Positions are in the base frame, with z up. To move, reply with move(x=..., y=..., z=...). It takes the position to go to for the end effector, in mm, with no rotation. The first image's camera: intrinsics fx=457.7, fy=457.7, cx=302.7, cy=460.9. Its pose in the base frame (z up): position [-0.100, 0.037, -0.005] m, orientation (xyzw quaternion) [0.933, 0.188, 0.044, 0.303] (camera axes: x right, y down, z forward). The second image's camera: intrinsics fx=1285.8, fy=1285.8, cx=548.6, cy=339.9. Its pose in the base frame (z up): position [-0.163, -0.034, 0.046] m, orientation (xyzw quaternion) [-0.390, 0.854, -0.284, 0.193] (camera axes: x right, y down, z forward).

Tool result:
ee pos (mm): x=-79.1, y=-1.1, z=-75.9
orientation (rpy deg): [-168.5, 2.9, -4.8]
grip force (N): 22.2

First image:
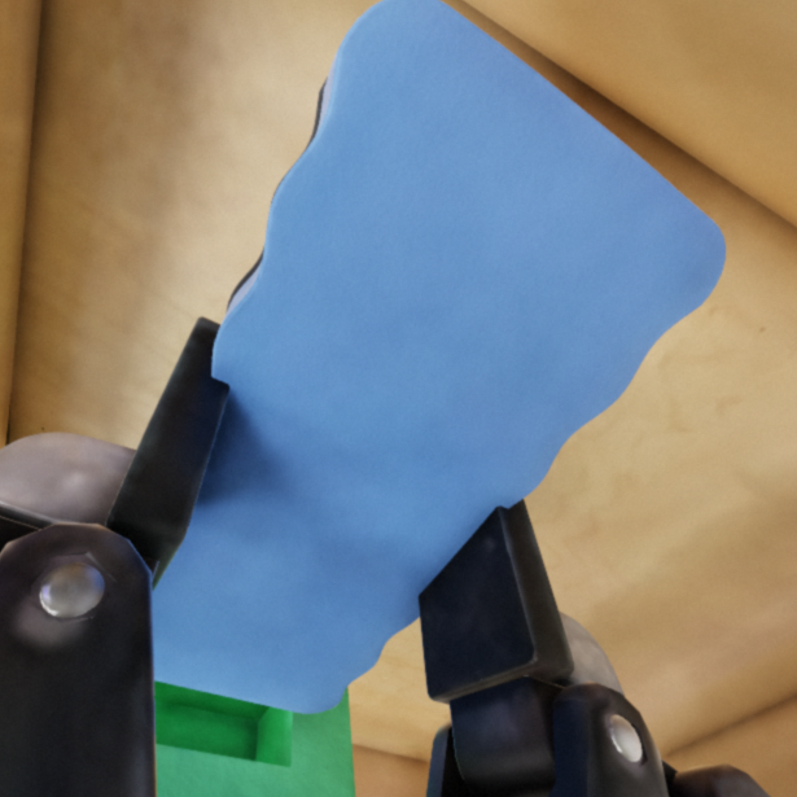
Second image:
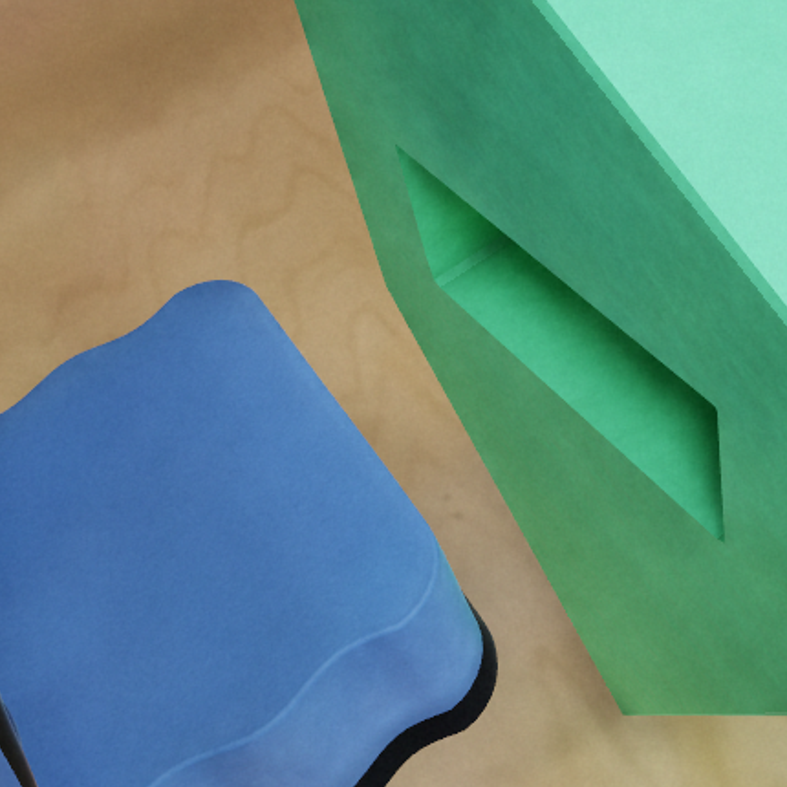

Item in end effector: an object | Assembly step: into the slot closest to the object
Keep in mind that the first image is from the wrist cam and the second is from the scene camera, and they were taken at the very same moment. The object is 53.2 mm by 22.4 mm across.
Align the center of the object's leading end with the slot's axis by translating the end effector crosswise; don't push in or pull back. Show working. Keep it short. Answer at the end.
Now at x=-79.1, y=-1.1, z=-75.9
Move by x=0.1, y=0.0, z=-0.1
x: -79.1 + 0.1 = -79.0
y: -1.1 + 0.0 = -1.1
z: -75.9 - 0.1 = -76.0
Answer: move(x=-79.0, y=-1.1, z=-76.0)

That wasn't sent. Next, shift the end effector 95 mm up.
move(x=-79.1, y=-1.1, z=19.1)

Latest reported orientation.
[-168.5, 2.9, -4.8]
